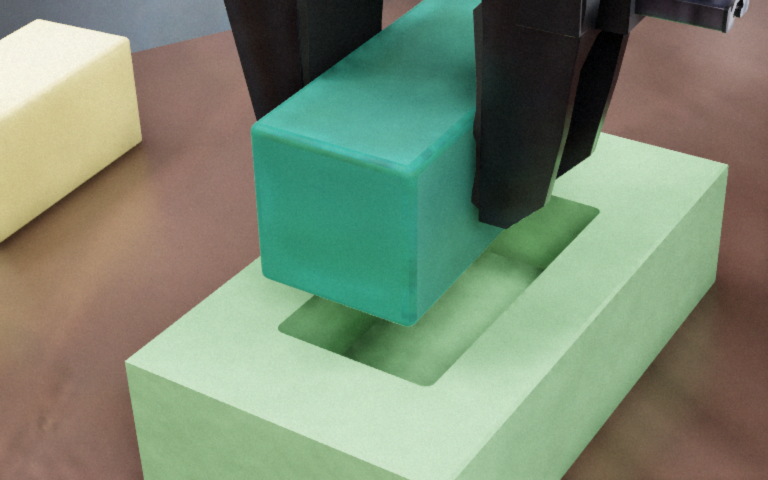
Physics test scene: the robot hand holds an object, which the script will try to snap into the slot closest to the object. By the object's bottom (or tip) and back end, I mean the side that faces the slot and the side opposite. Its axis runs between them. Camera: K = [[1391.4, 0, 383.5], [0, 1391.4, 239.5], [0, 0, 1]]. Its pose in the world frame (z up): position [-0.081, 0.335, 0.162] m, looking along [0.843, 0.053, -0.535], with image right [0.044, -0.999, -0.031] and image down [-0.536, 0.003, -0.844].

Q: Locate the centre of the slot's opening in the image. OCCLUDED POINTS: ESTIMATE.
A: (447, 266)
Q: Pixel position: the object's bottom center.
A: (425, 216)
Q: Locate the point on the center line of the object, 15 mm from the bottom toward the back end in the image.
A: (425, 141)
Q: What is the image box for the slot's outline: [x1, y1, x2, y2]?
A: [272, 169, 603, 388]
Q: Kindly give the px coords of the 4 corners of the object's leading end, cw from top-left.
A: (257, 279), (435, 124), (572, 160), (411, 332)
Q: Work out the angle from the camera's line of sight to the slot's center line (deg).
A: 57
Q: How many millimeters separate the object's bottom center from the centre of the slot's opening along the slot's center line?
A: 8 mm
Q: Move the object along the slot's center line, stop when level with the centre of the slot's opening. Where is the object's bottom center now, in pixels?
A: (425, 252)
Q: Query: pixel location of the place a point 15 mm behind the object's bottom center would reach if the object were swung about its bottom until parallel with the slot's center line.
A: (423, 140)
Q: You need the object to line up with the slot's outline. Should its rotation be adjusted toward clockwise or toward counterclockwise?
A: It should be adjusted toward clockwise.
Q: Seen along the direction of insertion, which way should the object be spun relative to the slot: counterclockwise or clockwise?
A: It should be spun clockwise.
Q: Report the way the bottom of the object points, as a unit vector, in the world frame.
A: [0.02, 0.02, -1.00]
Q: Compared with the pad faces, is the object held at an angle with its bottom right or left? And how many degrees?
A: 0°
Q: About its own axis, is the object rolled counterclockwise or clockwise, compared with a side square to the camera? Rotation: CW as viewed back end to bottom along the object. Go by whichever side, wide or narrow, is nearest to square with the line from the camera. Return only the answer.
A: Clockwise
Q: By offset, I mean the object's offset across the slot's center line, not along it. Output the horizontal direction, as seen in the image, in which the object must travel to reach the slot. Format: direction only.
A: right
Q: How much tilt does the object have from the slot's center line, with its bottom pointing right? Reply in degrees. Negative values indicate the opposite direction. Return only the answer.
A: -1
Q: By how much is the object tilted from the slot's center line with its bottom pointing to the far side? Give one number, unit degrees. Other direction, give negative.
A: 1
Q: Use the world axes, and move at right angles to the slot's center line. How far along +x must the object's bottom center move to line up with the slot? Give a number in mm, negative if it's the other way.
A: -4
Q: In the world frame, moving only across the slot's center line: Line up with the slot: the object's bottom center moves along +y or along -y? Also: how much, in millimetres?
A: 4 mm -y
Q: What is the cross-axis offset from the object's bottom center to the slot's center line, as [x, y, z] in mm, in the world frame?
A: [-4.4, -3.9, 0.0]
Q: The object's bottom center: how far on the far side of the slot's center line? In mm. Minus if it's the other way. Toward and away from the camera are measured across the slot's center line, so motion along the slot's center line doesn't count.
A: 4
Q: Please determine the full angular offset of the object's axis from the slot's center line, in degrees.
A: 1
